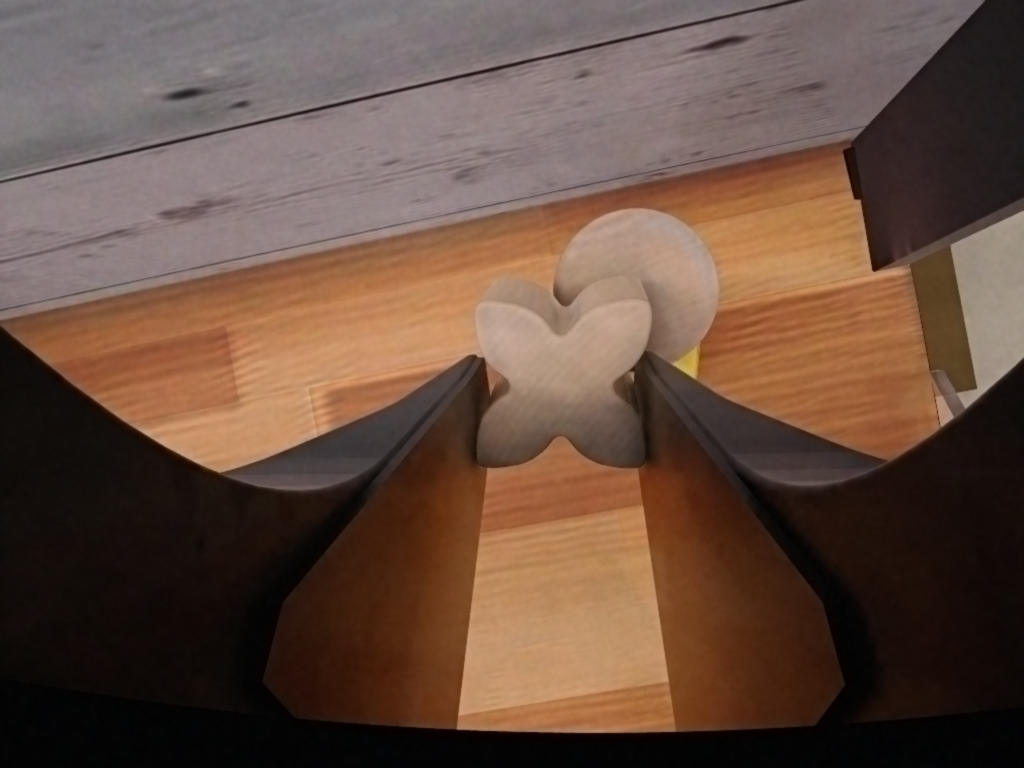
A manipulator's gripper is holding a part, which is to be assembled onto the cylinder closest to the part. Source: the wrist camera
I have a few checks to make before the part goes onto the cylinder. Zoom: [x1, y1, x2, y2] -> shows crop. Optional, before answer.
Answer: [340, 60, 890, 610]
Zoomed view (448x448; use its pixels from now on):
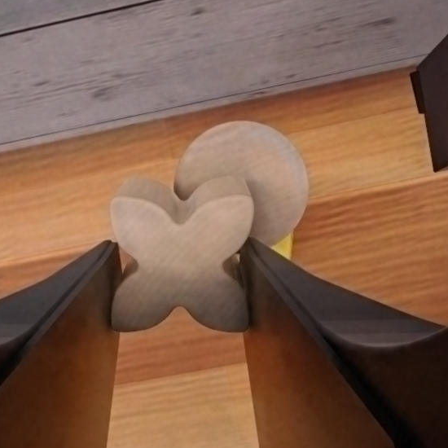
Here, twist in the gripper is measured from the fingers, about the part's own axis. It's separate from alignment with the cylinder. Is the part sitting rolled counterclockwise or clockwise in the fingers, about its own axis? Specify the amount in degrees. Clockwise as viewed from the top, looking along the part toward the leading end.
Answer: clockwise, 0.7 degrees
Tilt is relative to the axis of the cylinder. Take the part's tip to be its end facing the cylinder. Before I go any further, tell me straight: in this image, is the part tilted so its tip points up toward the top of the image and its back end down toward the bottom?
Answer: Yes
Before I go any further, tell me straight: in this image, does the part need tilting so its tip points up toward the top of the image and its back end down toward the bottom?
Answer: No
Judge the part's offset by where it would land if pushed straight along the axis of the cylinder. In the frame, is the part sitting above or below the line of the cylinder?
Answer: Below
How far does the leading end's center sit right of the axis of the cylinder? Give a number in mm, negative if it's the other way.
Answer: -11.7
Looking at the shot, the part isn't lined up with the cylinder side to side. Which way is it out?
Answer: Left
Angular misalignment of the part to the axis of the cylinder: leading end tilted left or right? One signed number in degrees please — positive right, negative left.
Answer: -0.7
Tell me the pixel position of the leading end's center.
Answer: (183, 235)
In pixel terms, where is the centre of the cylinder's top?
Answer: (240, 187)
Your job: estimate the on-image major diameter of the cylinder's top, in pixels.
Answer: 137 px
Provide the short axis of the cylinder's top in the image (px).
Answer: 133 px
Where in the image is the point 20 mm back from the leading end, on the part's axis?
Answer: (180, 259)
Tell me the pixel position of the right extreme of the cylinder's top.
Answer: (309, 186)
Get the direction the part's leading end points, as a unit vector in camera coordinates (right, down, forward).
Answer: [0.09, -0.25, 0.96]
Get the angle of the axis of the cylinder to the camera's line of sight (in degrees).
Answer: 8.2 degrees
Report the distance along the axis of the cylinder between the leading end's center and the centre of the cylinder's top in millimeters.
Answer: Can't tell exactly from nearly end-on: roughly 0 to 11 mm. A side view would help.
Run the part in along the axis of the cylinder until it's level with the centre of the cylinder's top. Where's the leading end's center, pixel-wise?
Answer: (184, 237)
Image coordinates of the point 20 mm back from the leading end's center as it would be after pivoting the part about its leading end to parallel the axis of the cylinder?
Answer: (178, 227)
